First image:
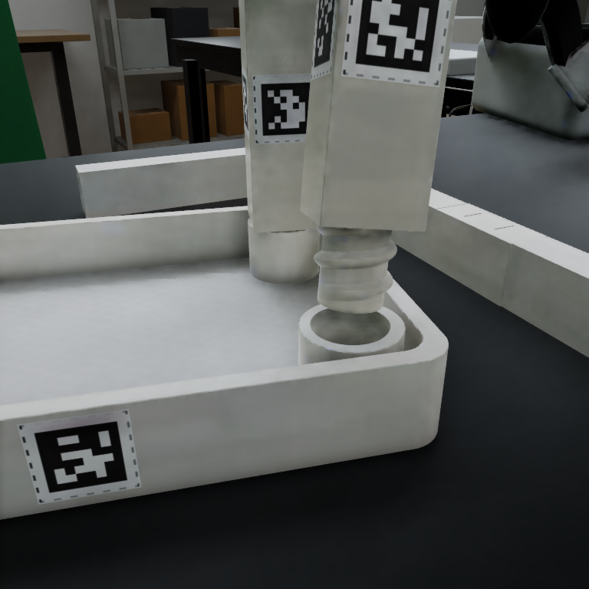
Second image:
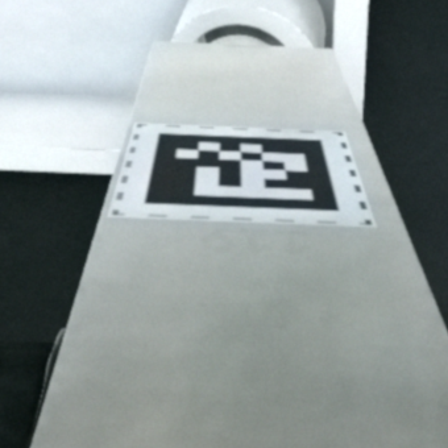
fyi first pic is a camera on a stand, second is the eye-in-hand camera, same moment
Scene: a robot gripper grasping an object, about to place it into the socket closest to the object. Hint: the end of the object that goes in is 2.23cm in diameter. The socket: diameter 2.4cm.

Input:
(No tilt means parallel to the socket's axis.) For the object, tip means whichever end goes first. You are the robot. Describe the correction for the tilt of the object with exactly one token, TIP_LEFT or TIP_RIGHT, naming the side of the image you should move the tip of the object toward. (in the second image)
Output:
TIP_RIGHT
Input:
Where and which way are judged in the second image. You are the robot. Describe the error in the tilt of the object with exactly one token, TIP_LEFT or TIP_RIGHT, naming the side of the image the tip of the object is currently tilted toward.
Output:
TIP_LEFT
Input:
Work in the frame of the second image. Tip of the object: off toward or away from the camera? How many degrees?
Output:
Away, 11°
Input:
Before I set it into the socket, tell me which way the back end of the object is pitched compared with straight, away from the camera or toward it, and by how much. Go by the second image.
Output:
Toward the camera by 11°
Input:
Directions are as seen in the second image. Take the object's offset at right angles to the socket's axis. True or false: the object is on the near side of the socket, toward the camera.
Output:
True
